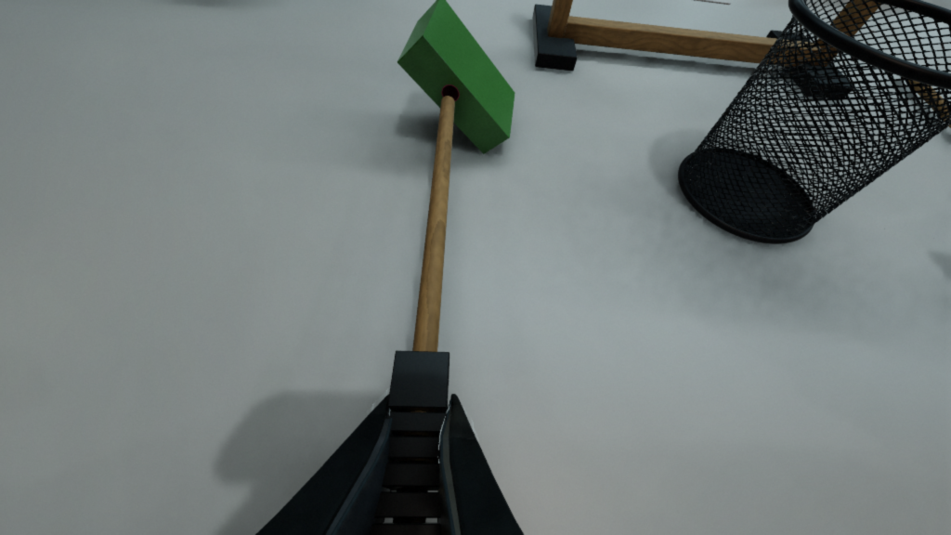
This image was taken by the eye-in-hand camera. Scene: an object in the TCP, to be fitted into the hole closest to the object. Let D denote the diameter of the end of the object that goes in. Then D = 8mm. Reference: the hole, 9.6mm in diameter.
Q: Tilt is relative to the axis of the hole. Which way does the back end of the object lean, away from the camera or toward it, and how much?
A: Toward the camera, 5 degrees.
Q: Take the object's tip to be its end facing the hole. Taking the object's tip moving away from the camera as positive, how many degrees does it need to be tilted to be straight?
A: -5°
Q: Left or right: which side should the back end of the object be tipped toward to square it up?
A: Left
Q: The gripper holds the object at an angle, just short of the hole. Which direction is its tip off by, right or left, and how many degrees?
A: Left, 6 degrees
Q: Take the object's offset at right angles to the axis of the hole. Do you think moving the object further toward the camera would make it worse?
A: No
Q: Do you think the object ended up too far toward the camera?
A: No
